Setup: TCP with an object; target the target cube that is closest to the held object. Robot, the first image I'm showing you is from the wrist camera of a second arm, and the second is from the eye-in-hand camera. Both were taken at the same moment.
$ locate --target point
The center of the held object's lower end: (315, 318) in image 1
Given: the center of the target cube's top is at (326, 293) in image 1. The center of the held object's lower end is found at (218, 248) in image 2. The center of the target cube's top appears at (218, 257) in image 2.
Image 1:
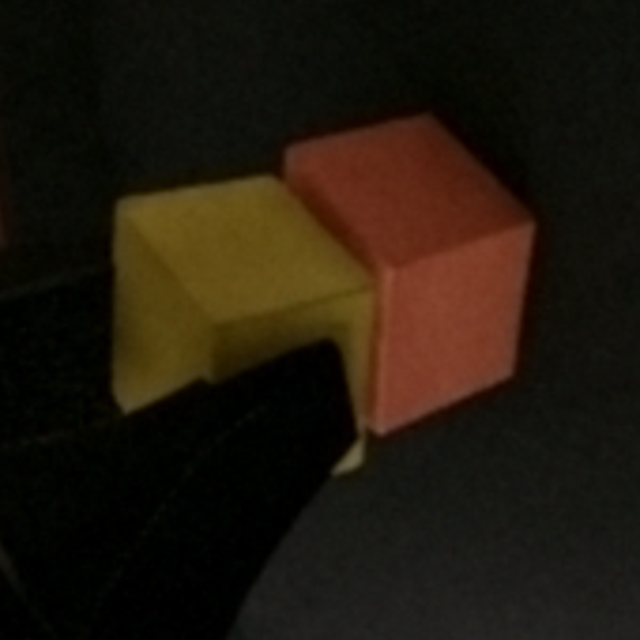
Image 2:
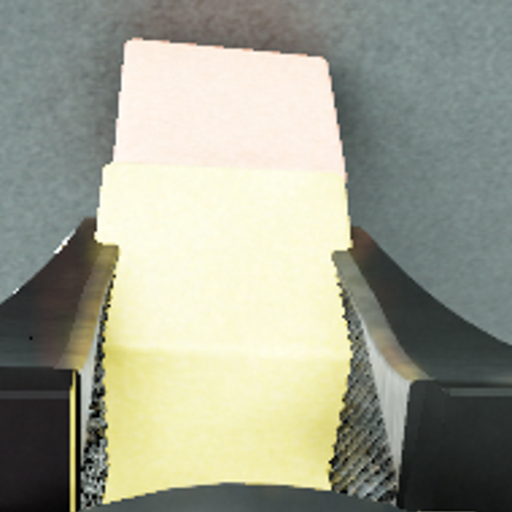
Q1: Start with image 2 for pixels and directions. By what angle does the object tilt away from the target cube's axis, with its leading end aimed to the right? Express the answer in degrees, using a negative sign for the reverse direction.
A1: 1
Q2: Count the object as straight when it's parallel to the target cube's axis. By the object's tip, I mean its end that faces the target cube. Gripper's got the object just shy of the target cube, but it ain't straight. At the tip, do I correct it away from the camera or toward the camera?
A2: Away
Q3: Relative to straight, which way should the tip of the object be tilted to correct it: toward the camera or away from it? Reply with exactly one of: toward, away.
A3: away
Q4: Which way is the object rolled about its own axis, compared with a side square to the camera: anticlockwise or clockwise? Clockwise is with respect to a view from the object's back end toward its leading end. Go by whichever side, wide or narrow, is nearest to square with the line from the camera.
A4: clockwise
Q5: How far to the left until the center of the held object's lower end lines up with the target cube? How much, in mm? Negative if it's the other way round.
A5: 0.0
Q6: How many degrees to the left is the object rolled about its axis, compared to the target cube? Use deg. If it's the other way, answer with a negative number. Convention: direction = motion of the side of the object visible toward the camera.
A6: 4
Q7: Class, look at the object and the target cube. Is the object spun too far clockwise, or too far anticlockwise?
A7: anticlockwise
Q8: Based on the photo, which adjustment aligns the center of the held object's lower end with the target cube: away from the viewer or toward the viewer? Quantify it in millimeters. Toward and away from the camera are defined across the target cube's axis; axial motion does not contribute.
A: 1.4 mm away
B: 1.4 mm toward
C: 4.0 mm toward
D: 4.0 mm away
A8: D
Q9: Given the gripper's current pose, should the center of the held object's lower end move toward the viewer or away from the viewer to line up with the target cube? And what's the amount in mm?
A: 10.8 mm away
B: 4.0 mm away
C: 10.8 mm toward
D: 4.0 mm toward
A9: B
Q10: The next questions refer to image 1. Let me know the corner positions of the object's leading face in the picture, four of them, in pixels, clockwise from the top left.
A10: (274, 172), (381, 282), (365, 465), (258, 351)
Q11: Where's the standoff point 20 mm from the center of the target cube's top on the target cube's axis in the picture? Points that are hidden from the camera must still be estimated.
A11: (236, 326)
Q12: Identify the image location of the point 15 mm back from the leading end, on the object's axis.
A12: (248, 336)
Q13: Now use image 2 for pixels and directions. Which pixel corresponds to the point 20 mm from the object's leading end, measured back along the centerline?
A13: (217, 352)
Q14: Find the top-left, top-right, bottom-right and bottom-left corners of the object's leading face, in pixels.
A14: (104, 157), (344, 168), (319, 330), (102, 321)
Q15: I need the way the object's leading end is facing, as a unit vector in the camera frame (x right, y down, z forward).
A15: [-0.01, -0.60, 0.80]
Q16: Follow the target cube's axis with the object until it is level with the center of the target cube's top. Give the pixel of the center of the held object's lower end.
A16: (218, 237)
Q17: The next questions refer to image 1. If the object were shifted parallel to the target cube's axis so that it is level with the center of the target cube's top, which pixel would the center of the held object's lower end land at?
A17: (326, 314)
